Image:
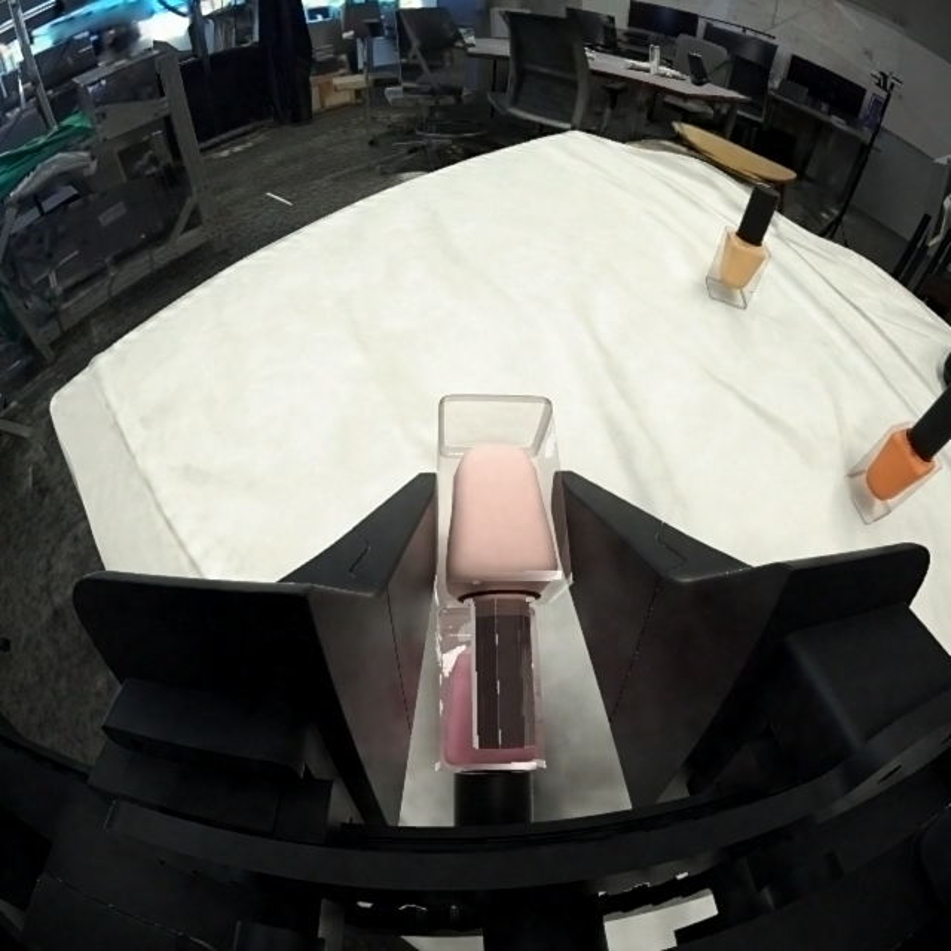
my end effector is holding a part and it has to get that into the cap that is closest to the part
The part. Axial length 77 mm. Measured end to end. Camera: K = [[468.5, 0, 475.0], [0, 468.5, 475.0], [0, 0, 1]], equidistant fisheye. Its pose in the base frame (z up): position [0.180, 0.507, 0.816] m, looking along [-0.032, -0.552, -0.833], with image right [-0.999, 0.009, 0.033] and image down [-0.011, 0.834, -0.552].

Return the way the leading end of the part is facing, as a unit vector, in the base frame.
[-0.02, 0.99, -0.12]
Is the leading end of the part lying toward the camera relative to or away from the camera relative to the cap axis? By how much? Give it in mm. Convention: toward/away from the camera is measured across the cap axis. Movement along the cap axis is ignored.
Unclear from this view: probably between 19 mm toward and 10 mm away. A closer look or another angle would help.
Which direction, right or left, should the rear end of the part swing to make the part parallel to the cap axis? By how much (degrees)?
0°
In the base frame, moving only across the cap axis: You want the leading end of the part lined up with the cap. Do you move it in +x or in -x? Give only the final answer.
+x
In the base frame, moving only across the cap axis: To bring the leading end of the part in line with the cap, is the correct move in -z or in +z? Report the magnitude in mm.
Can't tell exactly from this view: somewhere between 11 mm -z and 6 mm +z. A closer look or another angle would help.
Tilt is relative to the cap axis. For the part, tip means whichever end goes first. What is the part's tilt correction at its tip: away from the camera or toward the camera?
The tip needs 7° toward the camera.
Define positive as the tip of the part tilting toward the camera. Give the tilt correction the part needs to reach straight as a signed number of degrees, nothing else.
7
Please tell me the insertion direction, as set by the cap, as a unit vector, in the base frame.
[0.00, 1.00, 0.00]
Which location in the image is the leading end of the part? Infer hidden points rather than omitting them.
(504, 746)
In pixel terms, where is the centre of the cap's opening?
(492, 771)
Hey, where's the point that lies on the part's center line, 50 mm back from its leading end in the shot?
(496, 521)
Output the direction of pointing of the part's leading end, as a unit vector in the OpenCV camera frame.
[0.02, 0.90, -0.44]
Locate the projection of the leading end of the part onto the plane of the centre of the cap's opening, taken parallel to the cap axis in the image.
(504, 772)
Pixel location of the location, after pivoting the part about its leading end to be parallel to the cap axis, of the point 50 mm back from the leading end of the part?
(498, 531)
